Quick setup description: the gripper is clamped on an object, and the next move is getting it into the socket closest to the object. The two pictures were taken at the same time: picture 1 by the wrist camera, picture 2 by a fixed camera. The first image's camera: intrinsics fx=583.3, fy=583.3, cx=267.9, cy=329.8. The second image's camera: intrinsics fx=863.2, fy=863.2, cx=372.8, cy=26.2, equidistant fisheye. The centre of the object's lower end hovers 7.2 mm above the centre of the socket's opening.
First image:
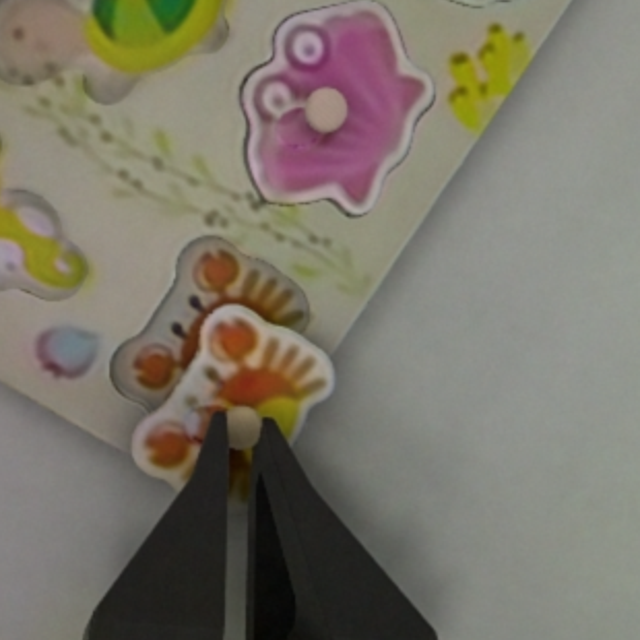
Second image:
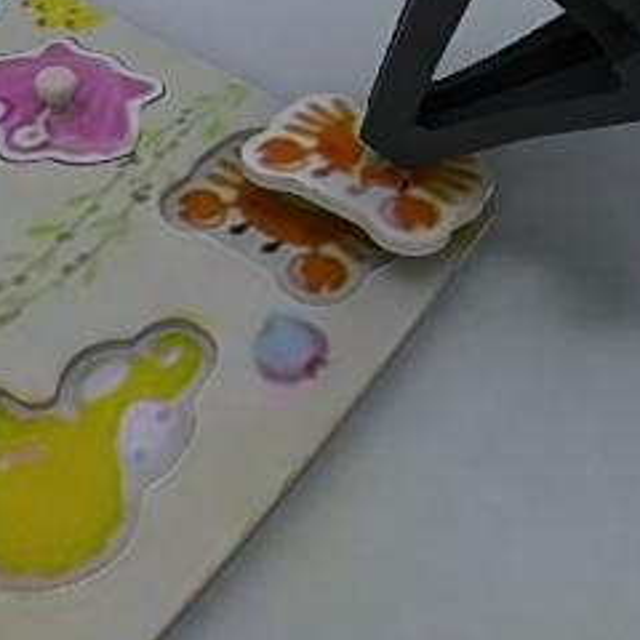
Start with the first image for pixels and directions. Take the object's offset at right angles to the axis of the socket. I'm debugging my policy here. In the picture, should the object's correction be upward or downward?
Upward
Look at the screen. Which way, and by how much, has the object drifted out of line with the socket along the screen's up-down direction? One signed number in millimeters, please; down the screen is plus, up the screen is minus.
+19.5 mm
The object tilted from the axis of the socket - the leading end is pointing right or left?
left
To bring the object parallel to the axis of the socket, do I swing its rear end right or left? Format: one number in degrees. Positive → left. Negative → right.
5
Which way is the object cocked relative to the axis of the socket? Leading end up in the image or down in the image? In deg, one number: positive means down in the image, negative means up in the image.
-3
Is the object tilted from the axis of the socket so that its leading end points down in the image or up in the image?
up
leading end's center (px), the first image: (233, 409)
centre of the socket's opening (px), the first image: (209, 341)
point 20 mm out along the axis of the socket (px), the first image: (207, 349)
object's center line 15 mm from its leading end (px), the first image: (238, 424)
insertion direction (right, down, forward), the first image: [-0.08, -0.09, 0.99]
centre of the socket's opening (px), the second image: (287, 209)
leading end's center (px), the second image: (367, 172)
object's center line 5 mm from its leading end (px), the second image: (370, 156)
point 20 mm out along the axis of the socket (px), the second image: (288, 148)
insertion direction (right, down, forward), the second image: [-0.08, 0.84, 0.54]
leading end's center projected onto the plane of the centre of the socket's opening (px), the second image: (365, 193)
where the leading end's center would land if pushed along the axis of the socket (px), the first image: (232, 404)
